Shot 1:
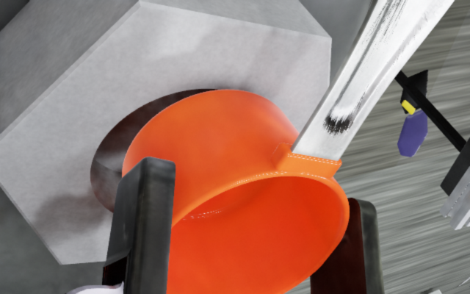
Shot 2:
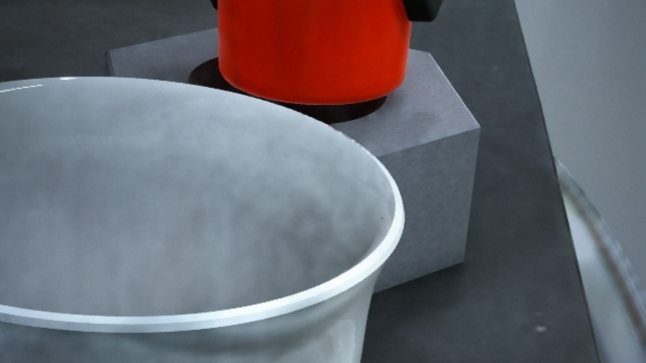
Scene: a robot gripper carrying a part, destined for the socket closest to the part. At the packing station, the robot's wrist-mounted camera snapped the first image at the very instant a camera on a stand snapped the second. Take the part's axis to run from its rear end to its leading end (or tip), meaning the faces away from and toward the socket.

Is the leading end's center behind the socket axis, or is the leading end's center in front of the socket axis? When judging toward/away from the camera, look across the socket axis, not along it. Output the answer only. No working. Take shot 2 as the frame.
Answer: Behind
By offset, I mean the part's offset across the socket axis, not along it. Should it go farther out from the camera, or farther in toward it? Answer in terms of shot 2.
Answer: Farther in toward the camera, 2.2 mm.
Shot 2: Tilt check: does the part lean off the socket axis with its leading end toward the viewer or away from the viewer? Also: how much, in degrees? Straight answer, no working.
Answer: Toward, 4°
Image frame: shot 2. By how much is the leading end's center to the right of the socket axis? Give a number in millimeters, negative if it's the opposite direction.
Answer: 6.4
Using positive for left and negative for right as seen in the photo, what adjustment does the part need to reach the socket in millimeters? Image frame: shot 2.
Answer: +6.4 mm
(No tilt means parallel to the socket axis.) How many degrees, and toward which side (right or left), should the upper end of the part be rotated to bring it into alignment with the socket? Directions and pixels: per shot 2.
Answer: 2° to the right
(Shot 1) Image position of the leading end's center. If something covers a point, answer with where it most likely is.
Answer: [207, 157]
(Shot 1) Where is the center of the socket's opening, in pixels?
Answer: [184, 162]
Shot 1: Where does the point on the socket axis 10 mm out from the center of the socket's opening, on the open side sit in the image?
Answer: [195, 187]
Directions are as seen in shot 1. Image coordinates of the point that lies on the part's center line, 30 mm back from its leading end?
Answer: [243, 236]
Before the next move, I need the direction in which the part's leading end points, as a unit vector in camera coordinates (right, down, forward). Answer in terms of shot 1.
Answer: [-0.34, -0.64, 0.69]
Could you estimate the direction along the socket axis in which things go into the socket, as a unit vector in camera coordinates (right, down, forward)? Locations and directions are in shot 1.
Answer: [-0.36, -0.68, 0.64]
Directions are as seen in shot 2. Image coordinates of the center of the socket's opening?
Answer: [287, 86]
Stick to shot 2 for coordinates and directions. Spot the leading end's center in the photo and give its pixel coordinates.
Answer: [311, 78]
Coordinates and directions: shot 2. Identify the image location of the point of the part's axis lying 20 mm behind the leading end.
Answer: [315, 7]
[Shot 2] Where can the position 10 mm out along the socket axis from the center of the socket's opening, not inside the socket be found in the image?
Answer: [290, 51]
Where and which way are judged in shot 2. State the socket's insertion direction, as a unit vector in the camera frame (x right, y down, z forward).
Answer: [-0.08, 0.91, 0.42]
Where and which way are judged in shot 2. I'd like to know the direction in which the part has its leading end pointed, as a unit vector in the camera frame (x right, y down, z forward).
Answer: [-0.05, 0.93, 0.36]
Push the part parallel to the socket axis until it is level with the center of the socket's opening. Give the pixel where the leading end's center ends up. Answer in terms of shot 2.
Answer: [311, 85]
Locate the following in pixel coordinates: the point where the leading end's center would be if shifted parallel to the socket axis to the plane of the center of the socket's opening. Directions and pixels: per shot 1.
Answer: [205, 153]
